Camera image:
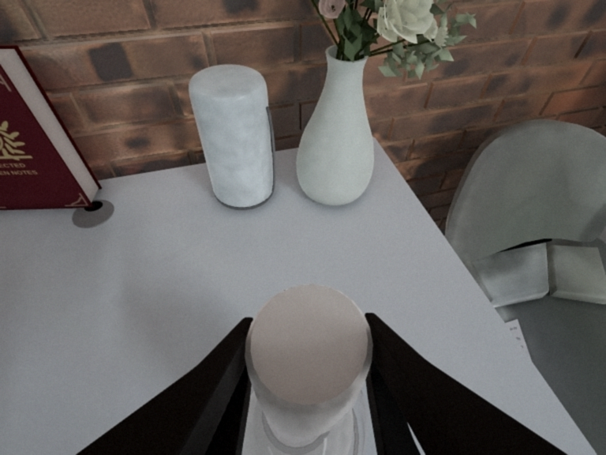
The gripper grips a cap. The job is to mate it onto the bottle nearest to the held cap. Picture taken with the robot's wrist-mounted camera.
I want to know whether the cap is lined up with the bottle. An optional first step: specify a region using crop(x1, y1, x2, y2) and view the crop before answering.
crop(200, 255, 400, 455)
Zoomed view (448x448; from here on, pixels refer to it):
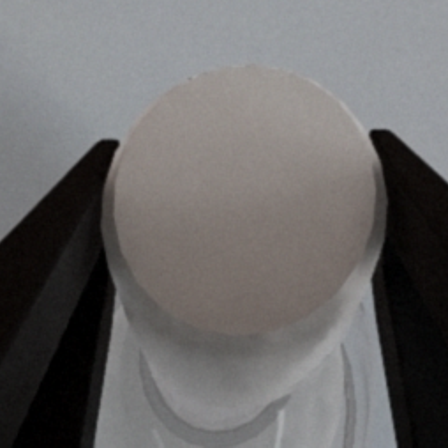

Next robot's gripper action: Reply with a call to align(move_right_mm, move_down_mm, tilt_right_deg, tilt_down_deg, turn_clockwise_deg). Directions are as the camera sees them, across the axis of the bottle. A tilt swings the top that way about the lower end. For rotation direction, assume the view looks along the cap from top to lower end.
align(-2.9, -3.8, 1, 0, 0)
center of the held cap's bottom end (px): (242, 263)
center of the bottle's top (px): (220, 313)
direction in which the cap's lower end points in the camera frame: [0.00, 0.65, 0.76]

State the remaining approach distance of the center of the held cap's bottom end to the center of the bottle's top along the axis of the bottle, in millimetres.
Hard to tell when looking along the axis: probably 41 to 59 mm. A look from the side would help.
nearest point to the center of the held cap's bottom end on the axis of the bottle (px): (222, 237)
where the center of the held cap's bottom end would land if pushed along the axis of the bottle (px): (235, 335)
